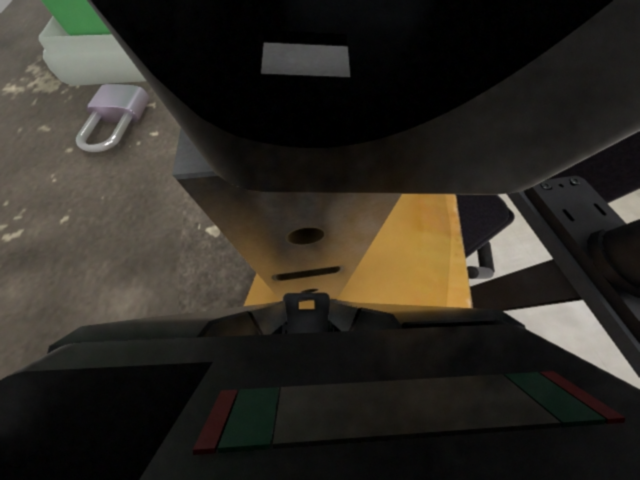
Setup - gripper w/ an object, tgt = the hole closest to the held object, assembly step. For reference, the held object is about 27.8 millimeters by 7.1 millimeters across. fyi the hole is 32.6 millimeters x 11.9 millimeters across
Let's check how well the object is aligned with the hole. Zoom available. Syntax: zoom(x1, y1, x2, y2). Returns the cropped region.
zoom(250, 250, 370, 370)
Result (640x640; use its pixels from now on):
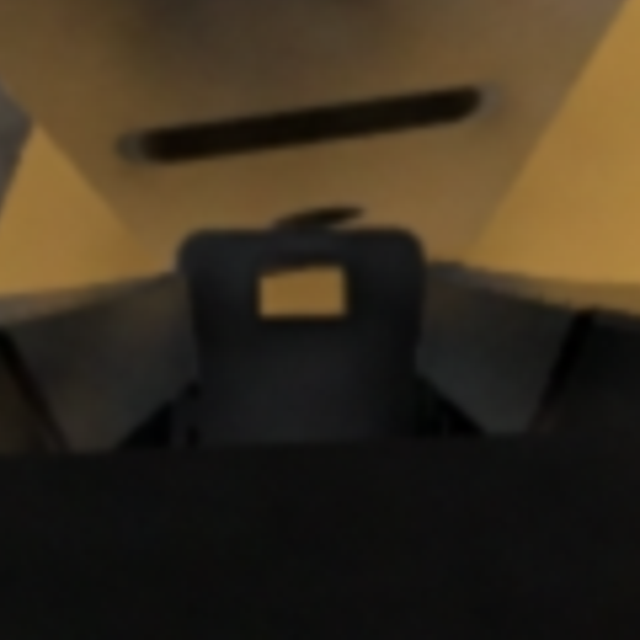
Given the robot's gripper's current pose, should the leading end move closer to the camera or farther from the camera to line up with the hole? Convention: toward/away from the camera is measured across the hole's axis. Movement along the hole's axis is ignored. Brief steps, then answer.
Leading end at (300, 227), hole at (312, 126)
Gap along the axis ≈ 7.6 mm
Pushed straight in, it lands at (291, 151)
Its miss has a component of 21.9 px farther from the camera
Scale that way ≈ 2.77 px/mm
Offset = 21.9 / 2.77 = 7.9 mm
Answer: closer
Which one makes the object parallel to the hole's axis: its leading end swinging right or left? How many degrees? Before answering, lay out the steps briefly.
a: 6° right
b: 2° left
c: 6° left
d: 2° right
Leading end at (300, 227)
10 mm back along its center line: (303, 335)
If it were straight, that would be at (314, 333)
The difference has a component of 11.3 px left
At about 10.67 px/mm, that's 11.3 / 10.67 = 1.1 mm
Its tail end leans asin(1.1 / 10) = 6° that way, so its leading end points right
Answer: c
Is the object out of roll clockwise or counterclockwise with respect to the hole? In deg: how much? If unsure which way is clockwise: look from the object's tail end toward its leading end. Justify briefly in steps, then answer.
Across its leading end, its midline runs from (178, 228) to (417, 225)
Matched to the hole, that would run from (179, 232) to (421, 222)
So it's rolled about 10° clockwise
Answer: 10° clockwise
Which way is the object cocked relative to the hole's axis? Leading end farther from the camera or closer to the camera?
closer
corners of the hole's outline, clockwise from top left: (127, 133), (489, 83), (474, 120), (148, 166)
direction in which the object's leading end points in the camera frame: [-0.04, -0.92, 0.38]
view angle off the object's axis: 81°
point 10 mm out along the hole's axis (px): (326, 232)
